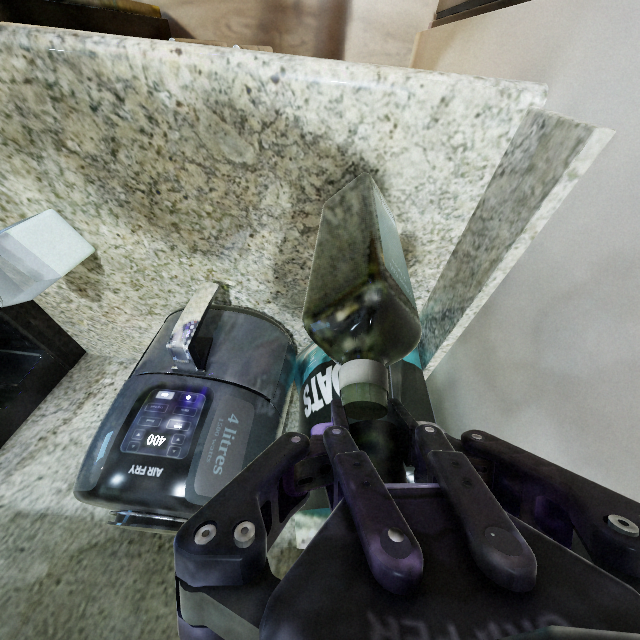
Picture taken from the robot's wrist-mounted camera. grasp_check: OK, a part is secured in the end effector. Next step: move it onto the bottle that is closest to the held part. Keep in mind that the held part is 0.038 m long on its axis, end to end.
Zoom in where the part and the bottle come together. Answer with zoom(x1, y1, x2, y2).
zoom(290, 360, 410, 480)
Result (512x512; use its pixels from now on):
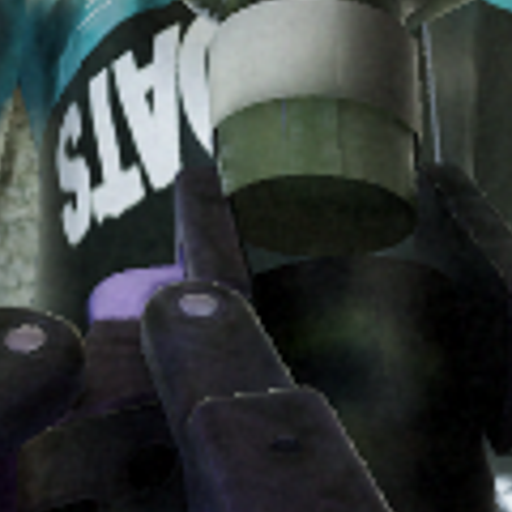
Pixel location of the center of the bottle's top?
[316, 219]
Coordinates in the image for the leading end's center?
[338, 300]
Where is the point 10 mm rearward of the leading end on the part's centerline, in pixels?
[349, 381]
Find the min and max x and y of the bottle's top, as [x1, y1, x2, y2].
[216, 174, 417, 258]
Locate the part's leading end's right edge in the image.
[454, 293]
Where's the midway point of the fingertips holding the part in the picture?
[316, 223]
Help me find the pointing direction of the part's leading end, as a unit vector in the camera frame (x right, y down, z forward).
[-0.01, -0.72, 0.69]
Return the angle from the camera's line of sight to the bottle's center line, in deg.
66
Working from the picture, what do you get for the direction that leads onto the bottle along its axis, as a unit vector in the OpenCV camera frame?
[0.09, -0.73, 0.68]
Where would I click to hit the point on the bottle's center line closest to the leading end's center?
[318, 289]
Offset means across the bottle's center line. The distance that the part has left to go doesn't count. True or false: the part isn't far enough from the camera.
False
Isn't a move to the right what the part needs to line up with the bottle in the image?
No
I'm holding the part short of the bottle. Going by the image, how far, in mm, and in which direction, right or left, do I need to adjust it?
2.6 mm, left
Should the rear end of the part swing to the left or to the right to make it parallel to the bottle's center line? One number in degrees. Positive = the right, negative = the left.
-6
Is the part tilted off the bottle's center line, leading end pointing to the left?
yes
